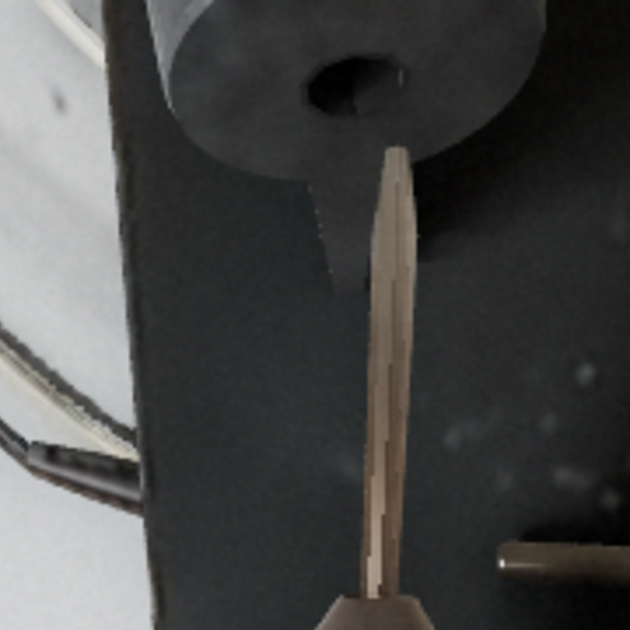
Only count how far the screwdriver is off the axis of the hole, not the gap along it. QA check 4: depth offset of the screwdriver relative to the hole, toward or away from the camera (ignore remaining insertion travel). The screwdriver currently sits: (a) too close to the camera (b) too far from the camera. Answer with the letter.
b

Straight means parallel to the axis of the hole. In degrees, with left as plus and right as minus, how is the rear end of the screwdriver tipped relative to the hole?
+10°

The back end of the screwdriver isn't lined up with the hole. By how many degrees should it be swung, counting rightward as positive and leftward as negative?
+10°

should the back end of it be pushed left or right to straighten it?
right

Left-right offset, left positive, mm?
-3 mm
